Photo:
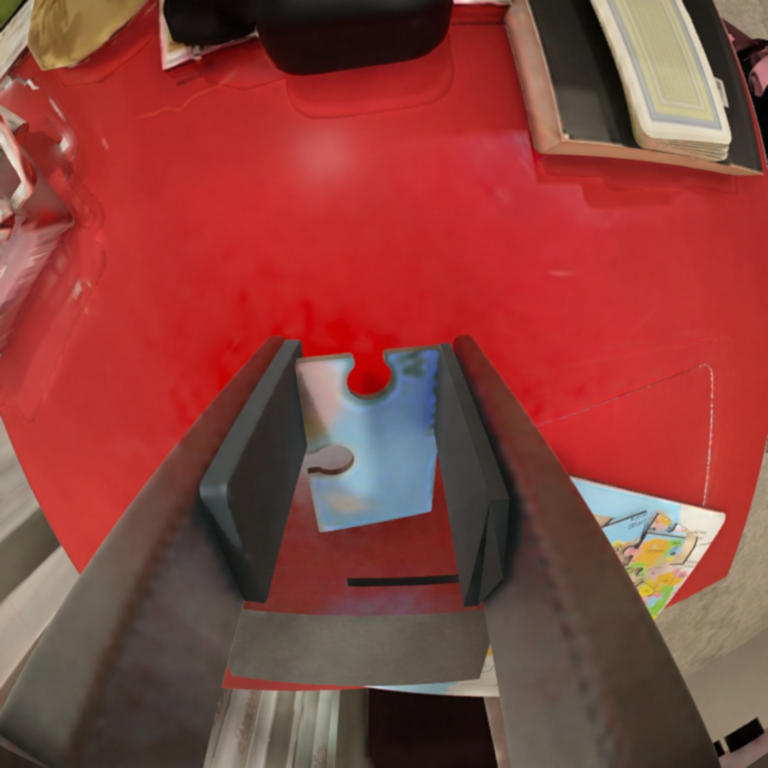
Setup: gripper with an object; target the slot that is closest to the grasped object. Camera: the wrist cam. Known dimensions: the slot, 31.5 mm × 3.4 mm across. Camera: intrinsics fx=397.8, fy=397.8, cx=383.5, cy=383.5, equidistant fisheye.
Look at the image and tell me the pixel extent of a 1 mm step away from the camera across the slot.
2.5

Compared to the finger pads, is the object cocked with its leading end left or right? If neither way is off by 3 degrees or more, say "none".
none

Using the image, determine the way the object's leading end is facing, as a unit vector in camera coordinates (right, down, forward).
[-0.01, 0.83, 0.55]

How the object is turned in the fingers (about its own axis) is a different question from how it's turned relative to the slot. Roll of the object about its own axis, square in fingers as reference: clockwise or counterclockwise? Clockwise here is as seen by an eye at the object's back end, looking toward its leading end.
Counterclockwise

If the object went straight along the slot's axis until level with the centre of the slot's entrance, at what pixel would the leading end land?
(375, 569)

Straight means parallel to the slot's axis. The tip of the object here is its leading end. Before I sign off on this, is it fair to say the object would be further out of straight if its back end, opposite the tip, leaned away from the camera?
No

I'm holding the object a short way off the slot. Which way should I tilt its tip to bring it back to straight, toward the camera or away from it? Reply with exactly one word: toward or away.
toward

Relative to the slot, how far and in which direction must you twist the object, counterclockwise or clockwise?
Twist it 11.4° clockwise.

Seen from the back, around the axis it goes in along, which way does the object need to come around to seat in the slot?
Clockwise

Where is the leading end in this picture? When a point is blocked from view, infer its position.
(374, 521)

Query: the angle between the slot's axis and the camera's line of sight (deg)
44.6

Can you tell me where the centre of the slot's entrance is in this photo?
(403, 581)

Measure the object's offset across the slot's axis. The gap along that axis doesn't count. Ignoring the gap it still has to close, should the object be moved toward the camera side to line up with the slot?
Yes

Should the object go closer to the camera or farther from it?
Closer

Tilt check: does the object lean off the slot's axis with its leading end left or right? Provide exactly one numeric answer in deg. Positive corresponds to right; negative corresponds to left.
-1.4

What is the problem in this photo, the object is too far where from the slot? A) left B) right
A

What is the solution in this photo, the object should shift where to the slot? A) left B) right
B

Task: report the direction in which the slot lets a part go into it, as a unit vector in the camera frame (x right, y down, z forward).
[0.01, 0.96, 0.29]
